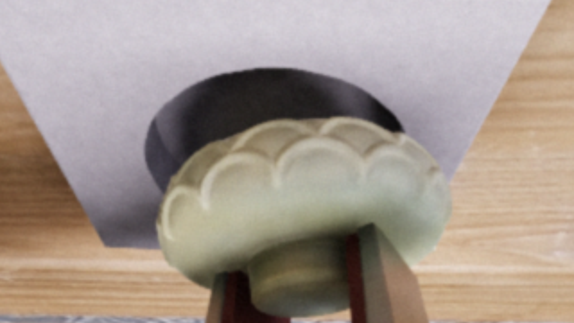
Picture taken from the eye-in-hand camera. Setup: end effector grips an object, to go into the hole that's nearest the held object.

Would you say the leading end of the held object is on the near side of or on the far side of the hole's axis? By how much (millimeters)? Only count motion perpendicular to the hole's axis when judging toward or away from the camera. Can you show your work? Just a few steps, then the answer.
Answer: Leading end at (297, 195), hole at (275, 171)
Gap along the axis ≈ 8.9 mm
Pushed straight in, it lands at (297, 167)
Its miss has a component of 4.3 px to the near side
Scale that way ≈ 2.38 px/mm
Offset = 4.3 / 2.38 = 1.8 mm
So: near side, 1.8 mm

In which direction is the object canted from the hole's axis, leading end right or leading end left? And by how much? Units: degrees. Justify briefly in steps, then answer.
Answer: Leading end at (297, 195)
20 mm back along its center line: (307, 271)
If it were straight, that would be at (297, 269)
The difference has a component of 10.4 px right
At about 4.51 px/mm, that's 10.4 / 4.51 = 2.3 mm
Its rear end leans asin(2.3 / 20) = 7° that way, so its leading end points left
So: left, 7 degrees

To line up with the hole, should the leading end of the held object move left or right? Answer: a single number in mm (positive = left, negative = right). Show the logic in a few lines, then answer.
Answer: Leading end at (297, 195), hole at (275, 171)
Gap along the axis ≈ 8.9 mm
Pushed straight in, it lands at (297, 167)
Its miss has a component of 22.8 px right
Scale that way ≈ 3.82 px/mm
Offset = 22.8 / 3.82 = 6.0 mm
So: 6.0

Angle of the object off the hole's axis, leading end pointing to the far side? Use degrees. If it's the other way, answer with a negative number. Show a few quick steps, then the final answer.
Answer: Leading end at (297, 195)
20 mm back along its center line: (307, 271)
If it were straight, that would be at (297, 269)
The difference has a component of 3.0 px to the far side
At about 2.01 px/mm, that's 3.0 / 2.01 = 1.5 mm
Its rear end leans asin(1.5 / 20) = 4° that way, so its leading end points to the near side
So: -4
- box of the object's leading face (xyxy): [172, 112, 425, 248]
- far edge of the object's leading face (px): (293, 248)
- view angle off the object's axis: 59 degrees
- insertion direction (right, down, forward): [0.05, -0.79, 0.61]
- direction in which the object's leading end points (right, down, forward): [-0.06, -0.83, 0.55]
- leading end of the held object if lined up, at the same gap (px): (273, 198)
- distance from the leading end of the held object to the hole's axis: 6.2 mm
